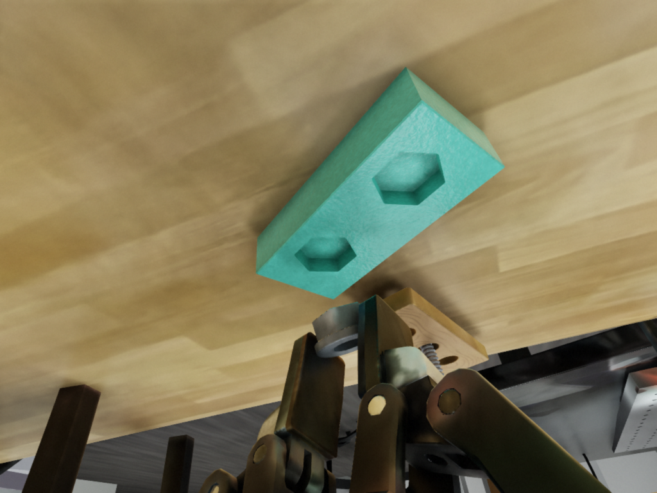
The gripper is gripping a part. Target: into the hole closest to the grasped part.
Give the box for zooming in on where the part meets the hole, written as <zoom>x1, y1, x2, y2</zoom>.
<zoom>240, 180, 440, 380</zoom>
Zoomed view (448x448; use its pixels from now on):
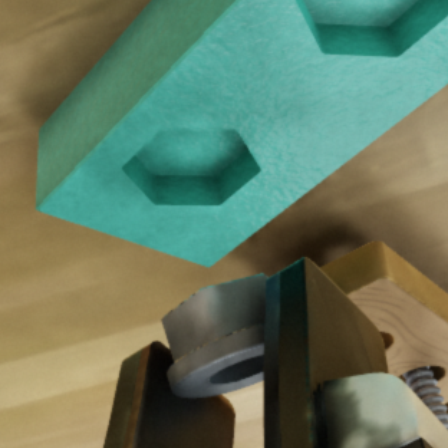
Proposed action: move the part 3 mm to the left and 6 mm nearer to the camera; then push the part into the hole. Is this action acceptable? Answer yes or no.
No. Swing the part's rear end 12 degrees to the left and 11 degrees nearer to the camera, pivoting on its leading end. Then make that move, and slide it straight in.
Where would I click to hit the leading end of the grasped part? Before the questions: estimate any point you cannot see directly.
(222, 302)
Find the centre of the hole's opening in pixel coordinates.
(192, 169)
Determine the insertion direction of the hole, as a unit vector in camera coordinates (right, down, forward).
[-0.09, -0.76, 0.64]
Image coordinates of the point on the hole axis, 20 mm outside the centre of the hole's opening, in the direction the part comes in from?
(202, 265)
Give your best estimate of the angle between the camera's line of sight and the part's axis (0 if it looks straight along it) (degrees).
72 degrees
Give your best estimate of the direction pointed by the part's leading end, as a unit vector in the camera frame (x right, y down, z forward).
[-0.30, -0.83, 0.48]
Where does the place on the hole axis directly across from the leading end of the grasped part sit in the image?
(204, 286)
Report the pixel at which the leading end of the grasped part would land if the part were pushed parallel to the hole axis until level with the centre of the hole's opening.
(208, 187)
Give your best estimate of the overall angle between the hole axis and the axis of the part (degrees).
16 degrees
